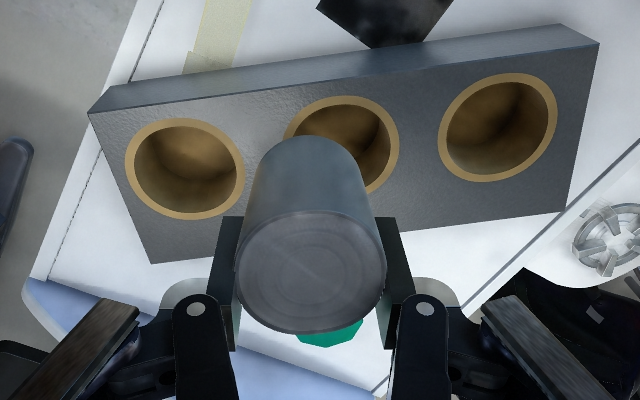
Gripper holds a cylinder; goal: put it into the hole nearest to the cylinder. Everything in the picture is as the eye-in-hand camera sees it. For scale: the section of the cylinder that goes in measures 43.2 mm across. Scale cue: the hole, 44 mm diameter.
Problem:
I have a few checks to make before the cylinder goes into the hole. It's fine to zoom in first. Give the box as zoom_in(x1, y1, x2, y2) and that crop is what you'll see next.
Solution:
zoom_in(100, 20, 460, 380)
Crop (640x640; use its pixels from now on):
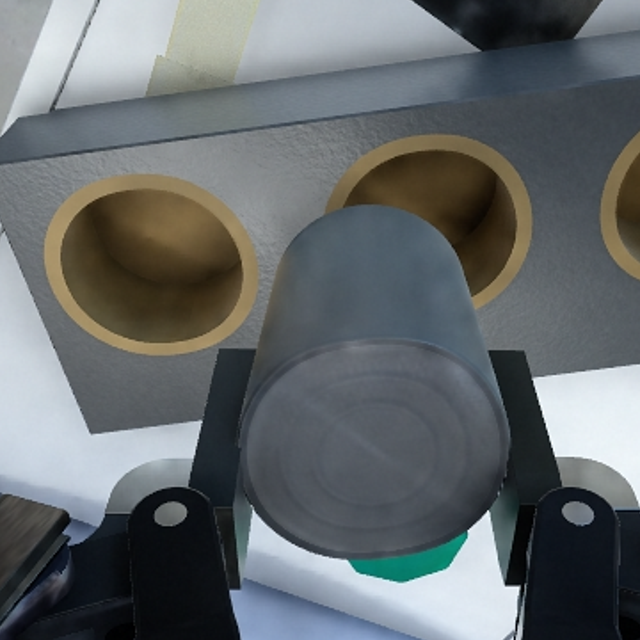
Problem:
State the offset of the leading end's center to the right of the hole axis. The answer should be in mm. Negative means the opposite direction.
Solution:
-15.2
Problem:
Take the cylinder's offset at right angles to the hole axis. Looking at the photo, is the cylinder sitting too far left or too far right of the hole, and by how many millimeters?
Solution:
Too far left, 15.2 mm
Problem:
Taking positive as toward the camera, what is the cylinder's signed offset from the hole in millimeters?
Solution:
-1.1 mm
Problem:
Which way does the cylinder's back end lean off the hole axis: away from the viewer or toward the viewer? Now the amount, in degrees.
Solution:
7 degrees toward
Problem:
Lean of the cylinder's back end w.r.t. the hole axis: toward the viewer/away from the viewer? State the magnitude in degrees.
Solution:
7 degrees toward
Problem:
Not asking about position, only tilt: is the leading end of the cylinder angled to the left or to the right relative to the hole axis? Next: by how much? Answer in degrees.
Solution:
0 degrees
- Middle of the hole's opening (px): [427, 234]
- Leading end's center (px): [369, 294]
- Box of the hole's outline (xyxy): [338, 150, 516, 309]
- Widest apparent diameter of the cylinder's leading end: 191 px
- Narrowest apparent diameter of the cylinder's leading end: 173 px
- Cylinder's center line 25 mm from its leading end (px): [371, 347]
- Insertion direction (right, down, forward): [-0.06, -0.55, 0.83]
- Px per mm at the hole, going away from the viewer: 3.6
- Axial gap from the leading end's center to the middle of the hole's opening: 22.7 mm
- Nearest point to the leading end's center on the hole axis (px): [436, 281]
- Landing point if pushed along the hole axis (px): [366, 246]
